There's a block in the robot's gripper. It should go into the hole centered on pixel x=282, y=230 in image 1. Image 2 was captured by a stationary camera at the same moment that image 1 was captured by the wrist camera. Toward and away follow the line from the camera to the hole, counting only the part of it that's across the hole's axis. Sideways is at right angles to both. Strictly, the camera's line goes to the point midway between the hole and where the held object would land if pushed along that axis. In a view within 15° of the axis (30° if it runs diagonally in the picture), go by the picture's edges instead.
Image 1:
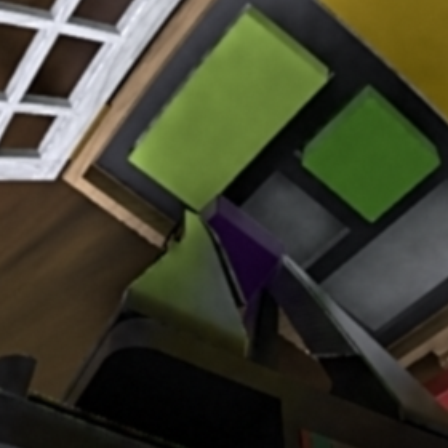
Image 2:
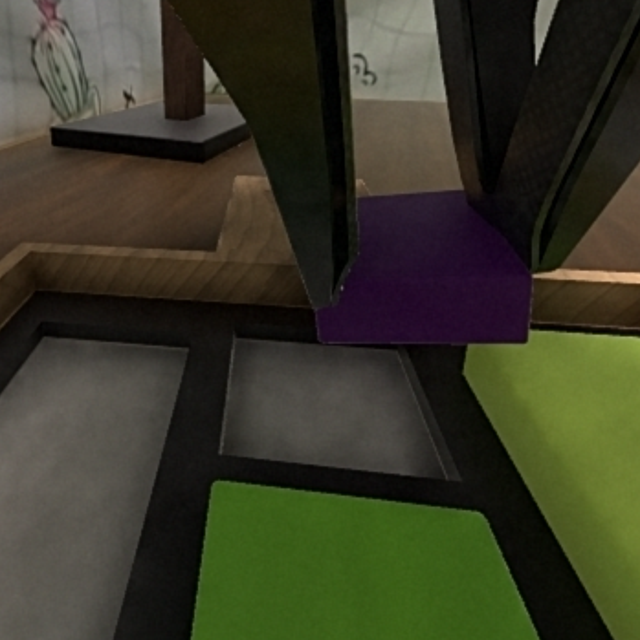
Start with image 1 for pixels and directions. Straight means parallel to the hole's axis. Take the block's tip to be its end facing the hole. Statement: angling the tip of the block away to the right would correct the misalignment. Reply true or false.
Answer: true

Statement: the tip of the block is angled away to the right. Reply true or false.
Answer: false

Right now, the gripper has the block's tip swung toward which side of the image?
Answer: Left

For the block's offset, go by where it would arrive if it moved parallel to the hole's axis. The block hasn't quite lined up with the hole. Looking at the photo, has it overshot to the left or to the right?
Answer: It has overshot to the left.

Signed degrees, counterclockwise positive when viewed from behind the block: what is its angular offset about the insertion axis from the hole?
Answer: -5

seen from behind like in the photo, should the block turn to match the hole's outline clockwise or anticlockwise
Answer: anticlockwise

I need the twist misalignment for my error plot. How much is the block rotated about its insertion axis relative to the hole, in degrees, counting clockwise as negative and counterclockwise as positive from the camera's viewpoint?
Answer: -5°

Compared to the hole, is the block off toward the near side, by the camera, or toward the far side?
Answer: Toward the far side, 3.7 mm.
